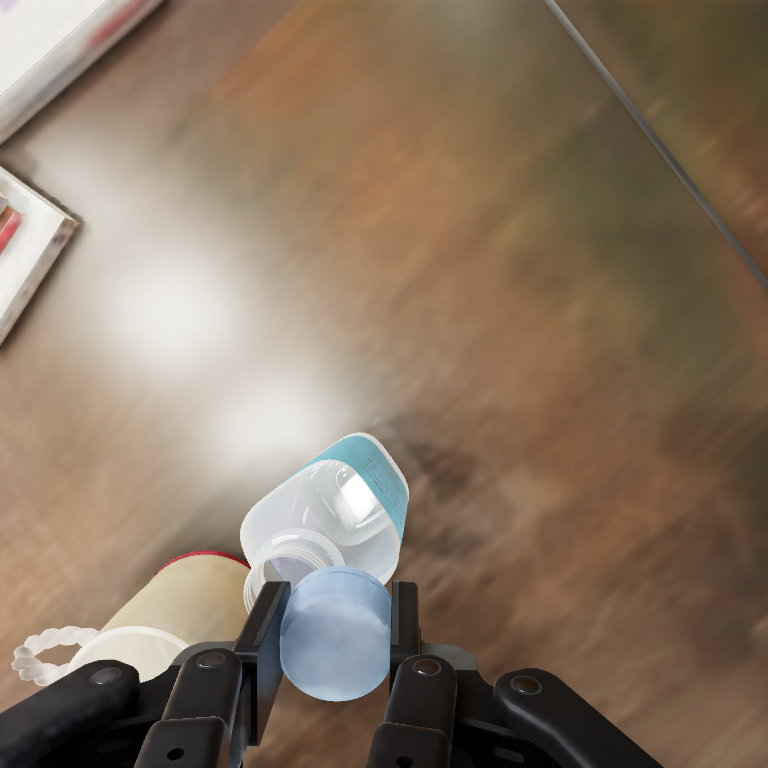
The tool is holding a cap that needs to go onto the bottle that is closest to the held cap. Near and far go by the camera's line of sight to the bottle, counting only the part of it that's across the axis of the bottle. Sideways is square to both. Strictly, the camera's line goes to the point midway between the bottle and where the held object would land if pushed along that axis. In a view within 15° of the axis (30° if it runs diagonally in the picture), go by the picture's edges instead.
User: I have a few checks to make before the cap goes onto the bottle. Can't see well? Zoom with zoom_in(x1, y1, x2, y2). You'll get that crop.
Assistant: zoom_in(230, 448, 550, 768)
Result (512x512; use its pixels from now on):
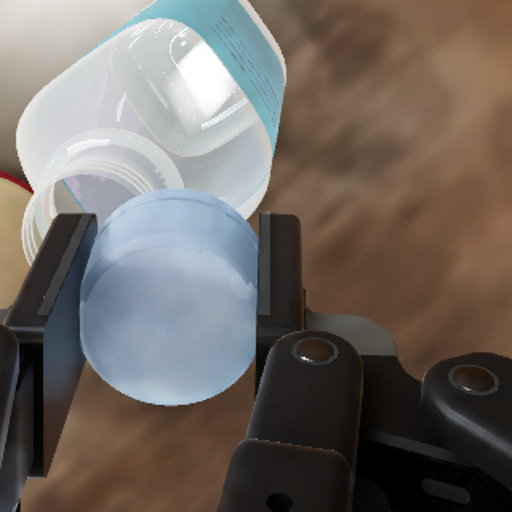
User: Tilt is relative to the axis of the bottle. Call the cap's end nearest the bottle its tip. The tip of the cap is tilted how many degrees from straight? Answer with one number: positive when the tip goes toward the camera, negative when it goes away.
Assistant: +4.8°
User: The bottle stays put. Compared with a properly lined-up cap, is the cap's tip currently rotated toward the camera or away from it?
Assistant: The tip is rotated 4.8° toward the camera.
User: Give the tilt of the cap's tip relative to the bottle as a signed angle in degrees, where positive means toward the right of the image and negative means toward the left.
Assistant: -7.0°
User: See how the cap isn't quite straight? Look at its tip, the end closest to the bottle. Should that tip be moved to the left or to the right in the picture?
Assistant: Right
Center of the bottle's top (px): [89, 238]
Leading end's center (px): [177, 268]
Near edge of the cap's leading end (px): [215, 195]
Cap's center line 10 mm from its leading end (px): [171, 303]
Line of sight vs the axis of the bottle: 27.0 degrees
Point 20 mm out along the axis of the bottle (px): [58, 288]
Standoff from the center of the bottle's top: 0.0104 m
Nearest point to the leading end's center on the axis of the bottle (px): [74, 263]
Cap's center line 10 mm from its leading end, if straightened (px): [167, 295]
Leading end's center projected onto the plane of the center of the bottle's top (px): [186, 243]
